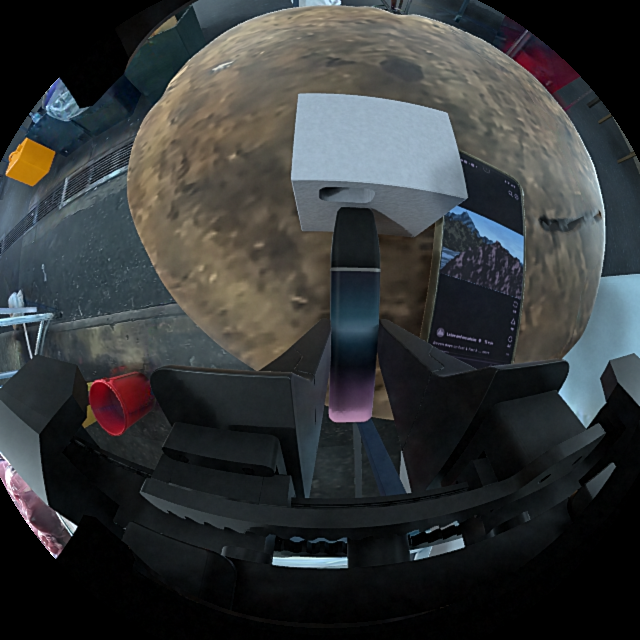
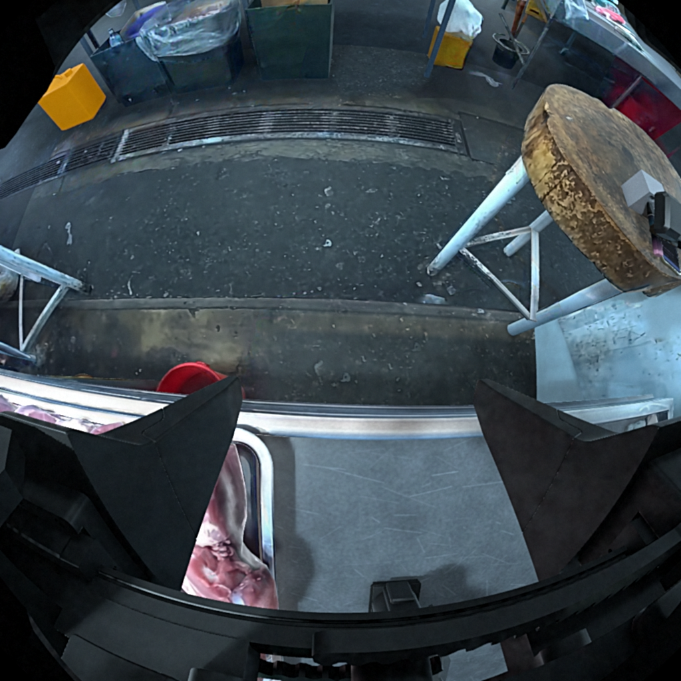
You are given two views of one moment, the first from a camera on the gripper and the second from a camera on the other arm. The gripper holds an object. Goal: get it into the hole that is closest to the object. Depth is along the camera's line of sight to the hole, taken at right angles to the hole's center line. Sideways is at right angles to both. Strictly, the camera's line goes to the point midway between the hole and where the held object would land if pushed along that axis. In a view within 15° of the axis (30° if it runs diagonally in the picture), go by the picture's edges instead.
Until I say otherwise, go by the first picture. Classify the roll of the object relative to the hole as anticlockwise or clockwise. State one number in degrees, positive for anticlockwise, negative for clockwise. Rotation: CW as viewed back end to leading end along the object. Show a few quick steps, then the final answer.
Across its leading end, its midline runs from (337, 208) to (372, 209)
Matched to the hole, that would run from (337, 208) to (372, 209)
So it's rolled about 0°
So: 0
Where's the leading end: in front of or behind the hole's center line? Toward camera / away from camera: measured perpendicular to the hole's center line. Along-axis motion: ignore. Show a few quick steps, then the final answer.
The first picture: leading end at (354, 208), hole at (346, 195)
The second picture: leading end at (649, 203), hole at (651, 198)
Let g be the gap along the axis, d the offset away from the first picture's camera, and s the offset to the right in the first picture
s ≈ 3.4 mm
In the first picture it looks 6.1 mm out along the axis: 0.89 g + 0.45 d - 0.01 s = 6.1
In the second picture it looks -7.9 mm across the axis (right is positive): -0.82 d + 0.57 s = -7.9
Solving: g = 0.8 mm, d = 12.0 mm
So: behind
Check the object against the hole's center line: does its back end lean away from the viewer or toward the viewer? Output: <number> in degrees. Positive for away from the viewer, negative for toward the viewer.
+7
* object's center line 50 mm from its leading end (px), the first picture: (354, 321)
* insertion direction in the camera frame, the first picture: [0.02, -1.00, -0.04]
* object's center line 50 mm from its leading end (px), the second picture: (654, 228)
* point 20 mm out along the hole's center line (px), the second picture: (655, 208)
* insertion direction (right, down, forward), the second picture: [0.13, -0.98, 0.17]
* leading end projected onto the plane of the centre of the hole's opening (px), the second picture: (649, 202)
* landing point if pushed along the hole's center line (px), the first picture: (354, 207)
